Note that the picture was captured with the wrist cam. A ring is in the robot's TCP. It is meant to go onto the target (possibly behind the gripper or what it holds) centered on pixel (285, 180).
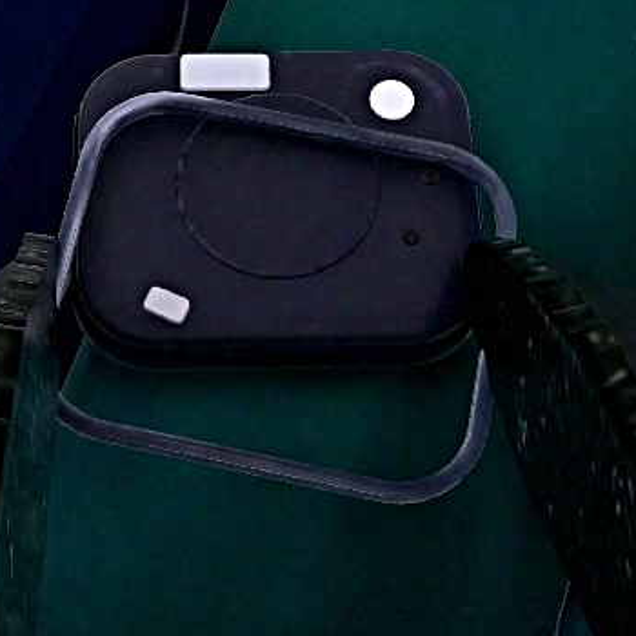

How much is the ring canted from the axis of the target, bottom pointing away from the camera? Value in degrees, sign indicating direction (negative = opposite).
1

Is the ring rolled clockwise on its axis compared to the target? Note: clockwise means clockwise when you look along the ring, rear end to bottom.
Yes

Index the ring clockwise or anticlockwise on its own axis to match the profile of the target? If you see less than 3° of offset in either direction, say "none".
Anticlockwise

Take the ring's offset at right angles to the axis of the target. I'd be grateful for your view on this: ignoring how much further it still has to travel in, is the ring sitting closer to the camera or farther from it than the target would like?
closer

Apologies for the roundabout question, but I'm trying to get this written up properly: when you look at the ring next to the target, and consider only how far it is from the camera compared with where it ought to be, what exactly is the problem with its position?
It's too close to the camera
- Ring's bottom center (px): (276, 290)
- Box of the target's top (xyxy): [92, 48, 479, 323]
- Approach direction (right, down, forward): [0.01, 0.38, 0.93]
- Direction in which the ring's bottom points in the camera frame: [0.01, 0.36, 0.93]
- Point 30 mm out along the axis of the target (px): (307, 14)
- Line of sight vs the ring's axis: 20°
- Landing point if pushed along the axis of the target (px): (275, 293)
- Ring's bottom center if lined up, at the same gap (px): (285, 177)
